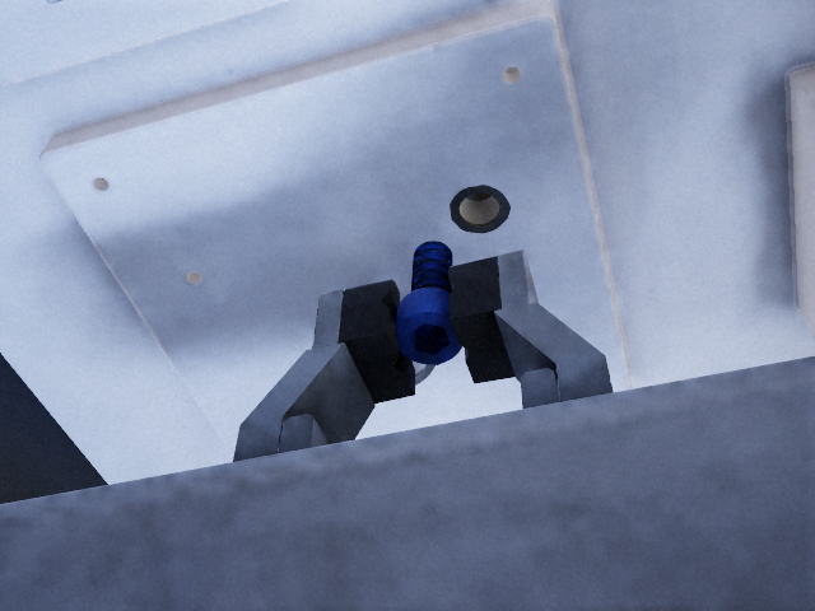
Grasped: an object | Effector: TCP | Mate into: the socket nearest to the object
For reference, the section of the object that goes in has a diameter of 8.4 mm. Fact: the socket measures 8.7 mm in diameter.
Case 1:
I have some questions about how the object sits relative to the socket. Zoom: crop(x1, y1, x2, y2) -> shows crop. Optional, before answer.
crop(340, 140, 600, 400)
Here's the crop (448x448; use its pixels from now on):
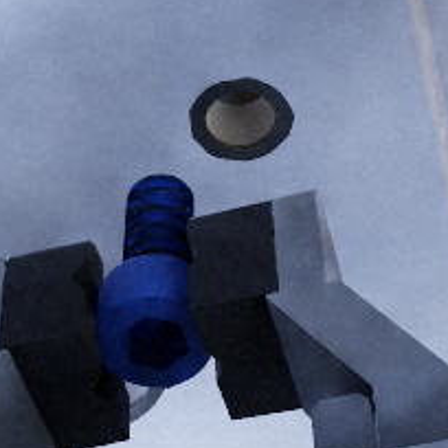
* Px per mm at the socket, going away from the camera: 6.6
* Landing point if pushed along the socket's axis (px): (160, 144)
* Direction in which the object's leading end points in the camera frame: [0.07, -0.60, 0.80]
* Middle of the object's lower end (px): (160, 200)
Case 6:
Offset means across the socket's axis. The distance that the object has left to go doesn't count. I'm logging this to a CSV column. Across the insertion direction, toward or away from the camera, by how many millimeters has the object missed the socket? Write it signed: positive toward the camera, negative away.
-3.3
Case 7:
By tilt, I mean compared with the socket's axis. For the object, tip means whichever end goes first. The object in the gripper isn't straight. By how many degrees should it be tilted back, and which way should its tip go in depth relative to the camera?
4°, tip toward the camera
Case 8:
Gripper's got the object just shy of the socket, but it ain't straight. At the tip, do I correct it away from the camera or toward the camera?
Toward
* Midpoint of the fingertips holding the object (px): (157, 261)
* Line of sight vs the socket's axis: 35°
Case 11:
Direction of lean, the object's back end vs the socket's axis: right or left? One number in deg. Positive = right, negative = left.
-2
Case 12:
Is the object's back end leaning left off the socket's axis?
Yes
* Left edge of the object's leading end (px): (126, 200)
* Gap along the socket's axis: 11.6 mm
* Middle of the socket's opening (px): (240, 120)
